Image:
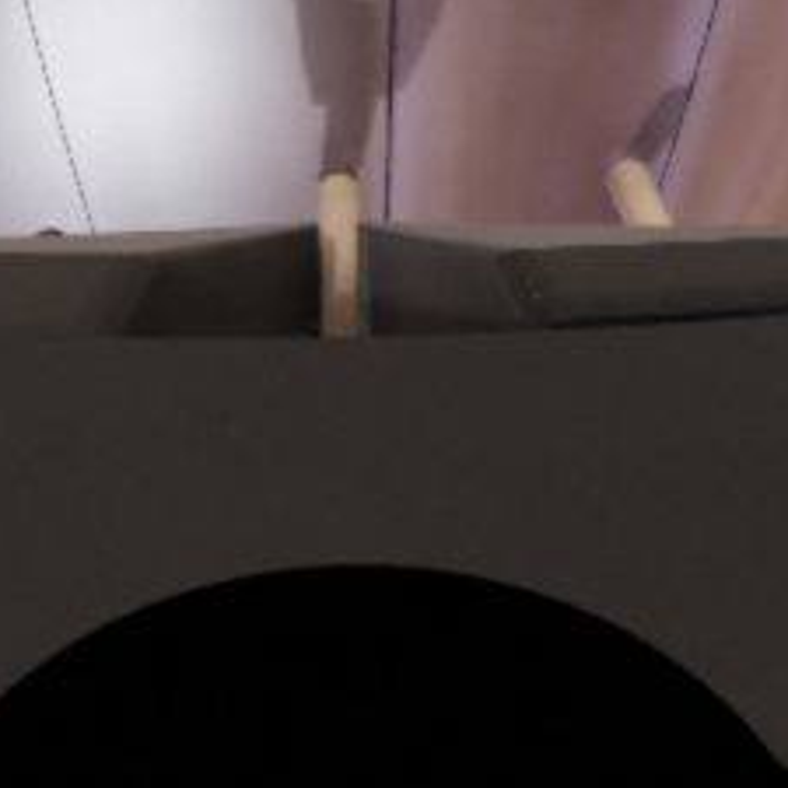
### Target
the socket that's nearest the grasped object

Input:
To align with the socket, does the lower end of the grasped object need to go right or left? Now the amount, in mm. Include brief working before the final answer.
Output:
Leading end at [337, 187], socket at [338, 177]
Gap along the axis ≈ 2.4 mm
Pushed straight in, it lands at [335, 174]
Its miss has a component of 1.9 px left
Scale that way ≈ 7.75 px/mm
Offset = 1.9 / 7.75 = 0.2 mm
=> 0.2 mm right

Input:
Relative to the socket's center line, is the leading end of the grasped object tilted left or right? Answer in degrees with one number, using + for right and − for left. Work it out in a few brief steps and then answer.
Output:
Leading end at [337, 187]
20 mm back along its center line: [339, 311]
If it were straight, that would be at [358, 315]
The difference has a component of 17.5 px left
At about 8.93 px/mm, that's 17.5 / 8.93 = 2.0 mm
Its back end leans asin(2.0 / 20) = 6° that way, so its leading end points right
=> 6

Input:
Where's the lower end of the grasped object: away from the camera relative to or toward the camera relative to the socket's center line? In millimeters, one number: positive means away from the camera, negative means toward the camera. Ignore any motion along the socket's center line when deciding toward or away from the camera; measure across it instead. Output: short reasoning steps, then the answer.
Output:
Leading end at [337, 187], socket at [338, 177]
Gap along the axis ≈ 2.4 mm
Pushed straight in, it lands at [335, 174]
Its miss has a component of 3.3 px toward the camera
Scale that way ≈ 5.39 px/mm
Offset = 3.3 / 5.39 = 0.6 mm
=> -0.6

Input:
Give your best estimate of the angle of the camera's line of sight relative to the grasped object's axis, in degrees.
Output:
44
